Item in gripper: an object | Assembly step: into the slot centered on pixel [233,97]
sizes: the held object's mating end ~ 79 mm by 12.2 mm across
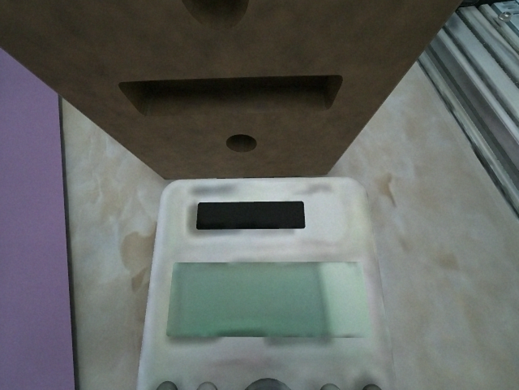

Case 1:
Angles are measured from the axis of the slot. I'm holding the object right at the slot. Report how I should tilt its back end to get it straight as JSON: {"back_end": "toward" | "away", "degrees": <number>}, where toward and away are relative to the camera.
{"back_end": "toward", "degrees": 5}
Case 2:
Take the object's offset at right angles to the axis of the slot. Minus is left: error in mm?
11.7 mm
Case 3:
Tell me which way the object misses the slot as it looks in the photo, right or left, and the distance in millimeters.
Right, 11.7 millimeters
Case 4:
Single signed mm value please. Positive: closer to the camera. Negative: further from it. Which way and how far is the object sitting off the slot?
-11.2
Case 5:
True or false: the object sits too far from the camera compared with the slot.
True
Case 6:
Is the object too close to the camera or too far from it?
Too far
